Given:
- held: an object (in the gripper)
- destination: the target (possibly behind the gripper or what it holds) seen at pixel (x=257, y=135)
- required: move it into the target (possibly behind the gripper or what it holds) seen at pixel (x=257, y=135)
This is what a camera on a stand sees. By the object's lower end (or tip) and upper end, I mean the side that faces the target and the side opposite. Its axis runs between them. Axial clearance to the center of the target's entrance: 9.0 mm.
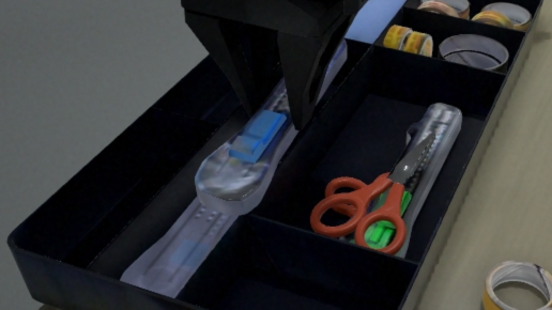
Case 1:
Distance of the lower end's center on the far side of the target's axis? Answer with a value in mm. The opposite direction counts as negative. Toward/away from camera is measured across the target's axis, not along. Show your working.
Lower end at [277, 118], target at [257, 135]
Gap along the axis ≈ 9.0 mm
Pushed straight in, it lands at [277, 131]
Its miss has a component of 2.8 px farther from the camera
Scale that way ≈ 1.09 px/mm
Offset = 2.8 / 1.09 = 2.6 mm
=> 2.6
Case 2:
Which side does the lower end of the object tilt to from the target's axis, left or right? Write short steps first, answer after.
Lower end at [277, 118]
10 mm back along its center line: [276, 104]
If it were straight, that would be at [277, 103]
The difference has a component of 0.7 px left
At about 1.89 px/mm, that's 0.7 / 1.89 = 0.4 mm
Its upper end leans asin(0.4 / 10) = 2° that way, so its lower end points right
=> right
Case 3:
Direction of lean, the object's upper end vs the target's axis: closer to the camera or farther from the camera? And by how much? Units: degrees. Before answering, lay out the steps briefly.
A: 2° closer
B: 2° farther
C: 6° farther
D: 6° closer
If it were straight, the object would be seen about 55° from end-on
It's seen about 49° from end-on
Its upper end leans 55 - 49 = 6° closer to the camera, so its lower end points farther from the camera
=> D
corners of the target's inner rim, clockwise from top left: [310, 30], [372, 44], [174, 300], [86, 270]
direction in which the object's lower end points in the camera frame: [-0.03, 0.79, 0.62]
